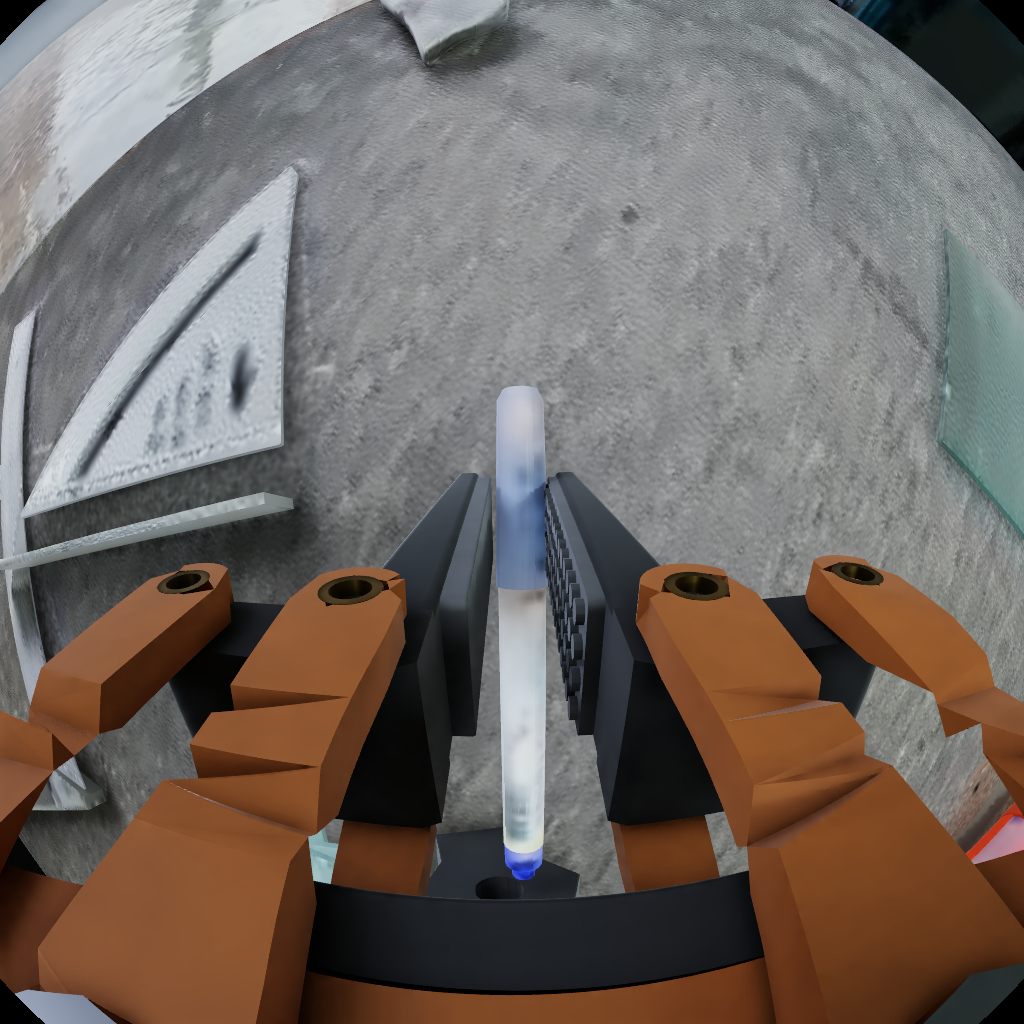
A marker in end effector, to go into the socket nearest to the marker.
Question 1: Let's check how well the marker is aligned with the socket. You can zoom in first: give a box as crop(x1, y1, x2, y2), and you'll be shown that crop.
crop(400, 720, 630, 950)
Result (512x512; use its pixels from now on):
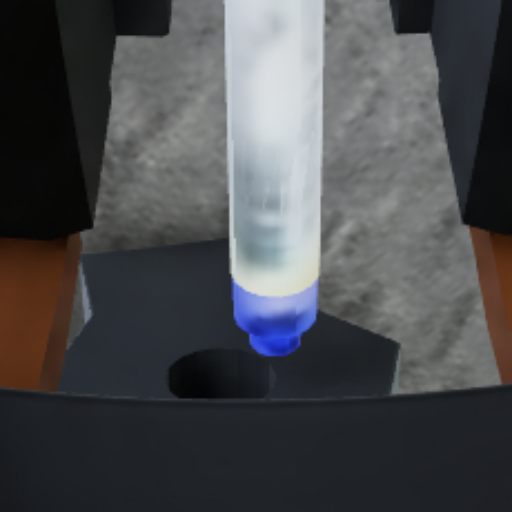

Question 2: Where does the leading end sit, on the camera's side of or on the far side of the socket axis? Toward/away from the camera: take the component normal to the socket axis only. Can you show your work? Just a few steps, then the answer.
Leading end at x=275, y=339, socket at x=220, y=377
Gap along the axis ≈ 9.0 mm
Pushed straight in, it lands at x=275, y=389
Its miss has a component of 12.8 px towards the camera
Scale that way ≈ 4.16 px/mm
Offset = 12.8 / 4.16 = 3.1 mm
So: camera's side

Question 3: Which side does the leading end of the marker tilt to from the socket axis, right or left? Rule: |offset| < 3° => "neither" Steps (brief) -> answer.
Leading end at x=275, y=339
30 mm back along its center line: x=275, y=167
If it were straight, that would be at x=273, y=149
The difference has a component of 0.0 px right
At about 8.39 px/mm, that's 0.0 / 8.39 = 0.0 mm
Its rear end leans asin(0.0 / 30) = 0° that way
So: neither

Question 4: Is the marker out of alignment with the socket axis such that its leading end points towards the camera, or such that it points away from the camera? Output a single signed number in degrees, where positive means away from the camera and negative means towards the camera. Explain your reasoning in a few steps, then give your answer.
Leading end at x=275, y=339
30 mm back along its center line: x=275, y=167
If it were straight, that would be at x=273, y=149
The difference has a component of 15.6 px towards the camera
At about 3.49 px/mm, that's 15.6 / 3.49 = 4.5 mm
Its rear end leans asin(4.5 / 30) = 9° that way, so its leading end points away from the camera
So: 9

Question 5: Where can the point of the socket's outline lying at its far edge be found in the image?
x=221, y=348

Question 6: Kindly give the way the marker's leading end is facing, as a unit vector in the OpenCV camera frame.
[0.01, 1.00, 0.02]
